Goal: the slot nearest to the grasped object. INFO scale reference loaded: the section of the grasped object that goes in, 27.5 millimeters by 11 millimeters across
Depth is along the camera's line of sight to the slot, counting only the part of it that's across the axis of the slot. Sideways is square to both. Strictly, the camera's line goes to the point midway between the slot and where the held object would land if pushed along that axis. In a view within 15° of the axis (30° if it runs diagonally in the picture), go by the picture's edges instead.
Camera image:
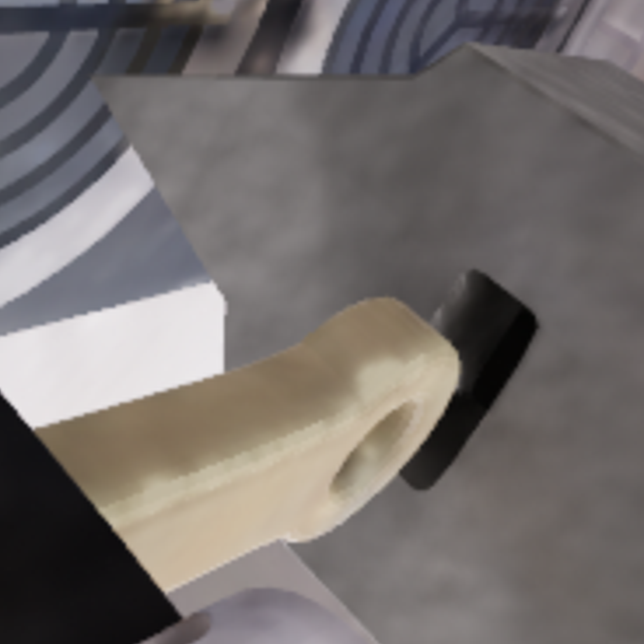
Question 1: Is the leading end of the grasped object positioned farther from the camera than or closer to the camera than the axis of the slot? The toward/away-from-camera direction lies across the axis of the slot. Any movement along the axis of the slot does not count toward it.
Farther
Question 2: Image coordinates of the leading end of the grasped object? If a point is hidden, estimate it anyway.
(409, 395)
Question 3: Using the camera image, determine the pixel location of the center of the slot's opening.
(446, 383)
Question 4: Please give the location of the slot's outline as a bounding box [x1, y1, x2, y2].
[358, 260, 547, 501]
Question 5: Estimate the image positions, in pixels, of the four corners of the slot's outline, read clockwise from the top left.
(467, 260), (547, 322), (427, 501), (358, 436)
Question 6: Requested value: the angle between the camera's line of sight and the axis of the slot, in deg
30.5
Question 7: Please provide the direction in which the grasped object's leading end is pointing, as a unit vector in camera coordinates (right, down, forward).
[0.65, -0.05, 0.76]
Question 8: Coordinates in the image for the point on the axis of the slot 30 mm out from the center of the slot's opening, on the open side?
(303, 438)
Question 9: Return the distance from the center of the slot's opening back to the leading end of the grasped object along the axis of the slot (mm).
5.3
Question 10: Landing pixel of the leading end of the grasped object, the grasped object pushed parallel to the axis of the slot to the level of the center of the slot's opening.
(430, 386)
